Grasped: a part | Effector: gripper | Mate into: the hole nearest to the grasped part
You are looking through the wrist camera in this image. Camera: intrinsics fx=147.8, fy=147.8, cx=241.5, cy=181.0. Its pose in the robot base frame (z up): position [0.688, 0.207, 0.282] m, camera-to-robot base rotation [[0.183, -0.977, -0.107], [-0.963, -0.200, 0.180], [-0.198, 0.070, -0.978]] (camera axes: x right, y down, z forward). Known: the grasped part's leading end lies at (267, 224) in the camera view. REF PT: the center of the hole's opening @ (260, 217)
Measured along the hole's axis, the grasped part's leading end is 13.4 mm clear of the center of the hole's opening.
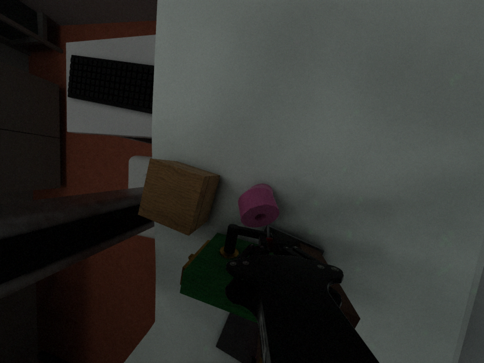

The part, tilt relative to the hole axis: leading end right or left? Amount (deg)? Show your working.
Leading end at (267, 224)
20 mm back along its center line: (268, 240)
If it were straight, that would be at (272, 239)
The difference has a component of 4.2 px left
At about 0.81 px/mm, that's 4.2 / 0.81 = 5.2 mm
Its rear end leans asin(5.2 / 20) = 15° that way, so its leading end points right
Final answer: right, 15°
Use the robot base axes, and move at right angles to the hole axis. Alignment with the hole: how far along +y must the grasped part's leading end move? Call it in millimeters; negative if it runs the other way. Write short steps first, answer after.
Move right ≈ -6.6 mm, along [0.46, -0.88, -0.14]
Move to the far side ≈ -0.3 mm, along [-0.69, -0.25, -0.68]
y: -6.6 × -0.88 + -0.3 × -0.25 = 5.9 mm
Final answer: 5.9
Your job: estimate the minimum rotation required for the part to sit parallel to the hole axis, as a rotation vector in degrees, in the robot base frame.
[4, 15, 12]
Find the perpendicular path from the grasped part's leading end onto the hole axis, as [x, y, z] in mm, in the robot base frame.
[-2.9, 5.9, 1.2]
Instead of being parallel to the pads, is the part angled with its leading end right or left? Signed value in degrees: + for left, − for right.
0
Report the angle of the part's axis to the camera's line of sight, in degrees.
76°
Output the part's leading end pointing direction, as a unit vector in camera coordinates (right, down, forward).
[0.05, -0.86, 0.50]
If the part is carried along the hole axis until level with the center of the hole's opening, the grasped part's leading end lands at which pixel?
(265, 216)
